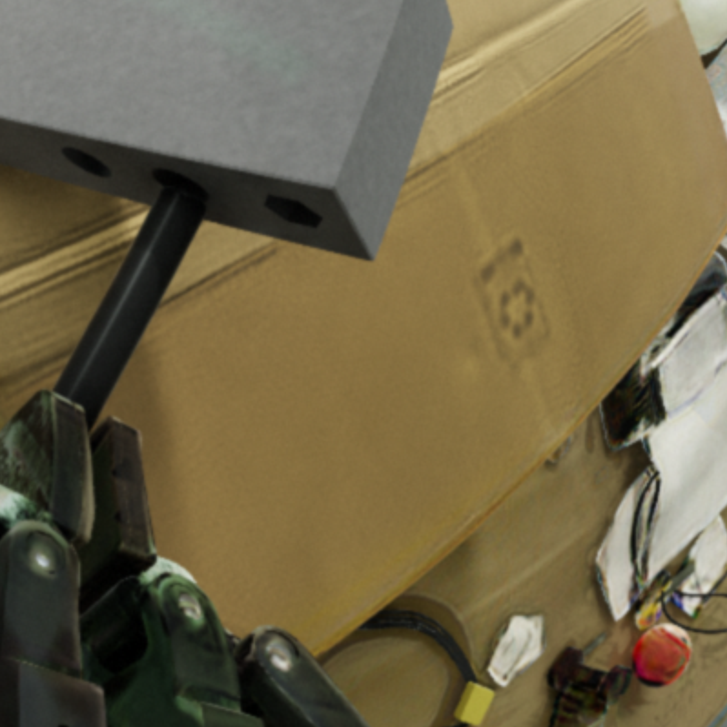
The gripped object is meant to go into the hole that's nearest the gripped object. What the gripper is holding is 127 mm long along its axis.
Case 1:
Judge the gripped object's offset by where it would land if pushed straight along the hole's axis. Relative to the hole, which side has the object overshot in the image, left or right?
Right
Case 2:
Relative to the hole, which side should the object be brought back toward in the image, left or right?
Left
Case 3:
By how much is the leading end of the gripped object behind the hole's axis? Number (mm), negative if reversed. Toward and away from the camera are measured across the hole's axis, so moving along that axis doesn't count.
+2
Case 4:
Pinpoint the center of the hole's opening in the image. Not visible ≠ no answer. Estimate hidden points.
(180, 185)
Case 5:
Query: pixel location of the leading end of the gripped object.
(186, 194)
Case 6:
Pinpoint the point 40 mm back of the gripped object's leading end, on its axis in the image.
(95, 368)
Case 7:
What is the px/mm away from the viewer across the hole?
1.5
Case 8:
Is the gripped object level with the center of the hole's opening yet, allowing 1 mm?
yes
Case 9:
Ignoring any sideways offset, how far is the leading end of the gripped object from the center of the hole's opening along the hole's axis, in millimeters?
1 mm
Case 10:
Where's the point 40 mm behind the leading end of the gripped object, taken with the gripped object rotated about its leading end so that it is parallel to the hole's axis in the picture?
(98, 369)
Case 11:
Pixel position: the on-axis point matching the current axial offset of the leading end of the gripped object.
(179, 188)
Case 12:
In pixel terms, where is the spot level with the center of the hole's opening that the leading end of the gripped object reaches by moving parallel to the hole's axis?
(188, 192)
